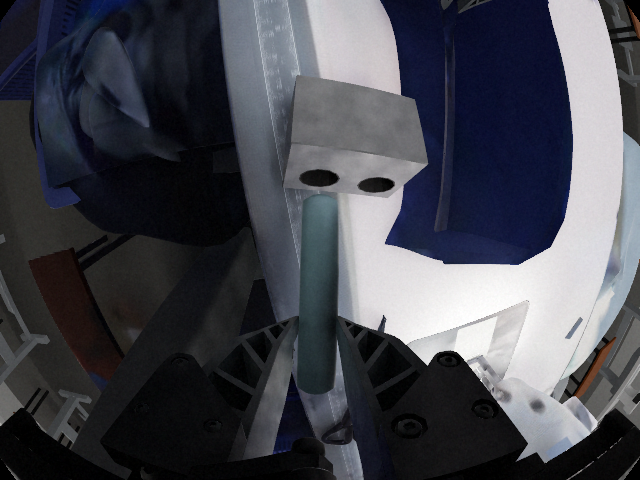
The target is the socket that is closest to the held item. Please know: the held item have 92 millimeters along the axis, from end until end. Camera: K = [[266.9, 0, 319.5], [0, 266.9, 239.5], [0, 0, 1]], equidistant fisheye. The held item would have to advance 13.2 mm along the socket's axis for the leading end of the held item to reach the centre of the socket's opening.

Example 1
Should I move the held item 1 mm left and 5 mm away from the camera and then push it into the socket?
Yes. It's already straight, so go ahead.
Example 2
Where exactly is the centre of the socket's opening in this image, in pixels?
[319, 178]
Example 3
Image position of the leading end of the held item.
[320, 198]
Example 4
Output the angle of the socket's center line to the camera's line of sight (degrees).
64°
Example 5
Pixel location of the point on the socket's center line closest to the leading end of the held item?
[318, 201]
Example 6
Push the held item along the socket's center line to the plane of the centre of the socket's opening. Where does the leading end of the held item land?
[320, 174]
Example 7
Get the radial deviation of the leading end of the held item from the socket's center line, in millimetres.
5 mm
